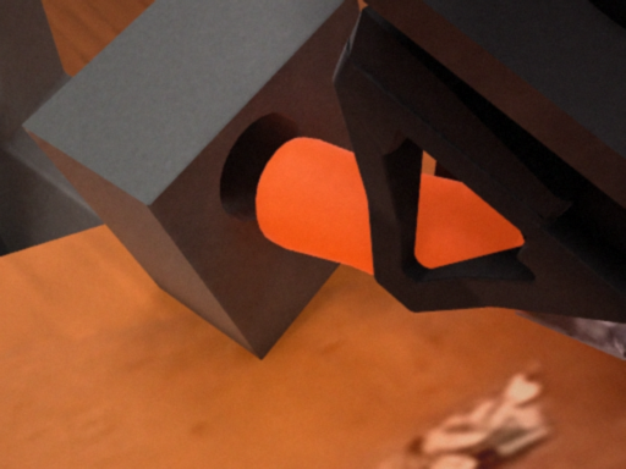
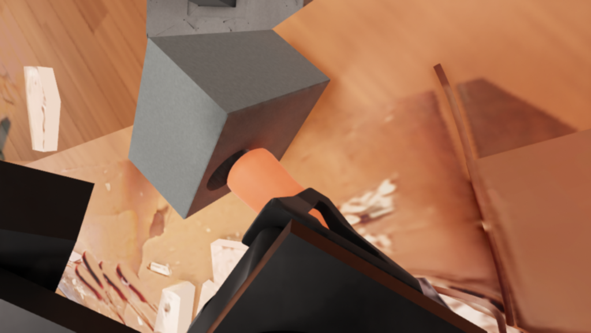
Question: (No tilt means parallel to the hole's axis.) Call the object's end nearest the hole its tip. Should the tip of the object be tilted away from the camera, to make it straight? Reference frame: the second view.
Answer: No

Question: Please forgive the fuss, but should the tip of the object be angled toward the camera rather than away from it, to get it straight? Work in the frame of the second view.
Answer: Yes

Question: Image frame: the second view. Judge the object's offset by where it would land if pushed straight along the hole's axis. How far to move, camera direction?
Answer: 5.3 mm toward the camera.

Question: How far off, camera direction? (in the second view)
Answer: 5.3 mm too far from the camera.

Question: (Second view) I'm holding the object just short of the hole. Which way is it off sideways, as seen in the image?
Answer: Right.

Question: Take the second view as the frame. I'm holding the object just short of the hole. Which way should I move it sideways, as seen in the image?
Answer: Left.

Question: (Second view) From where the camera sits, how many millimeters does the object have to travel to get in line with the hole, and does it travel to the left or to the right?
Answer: 8.9 mm, to the left
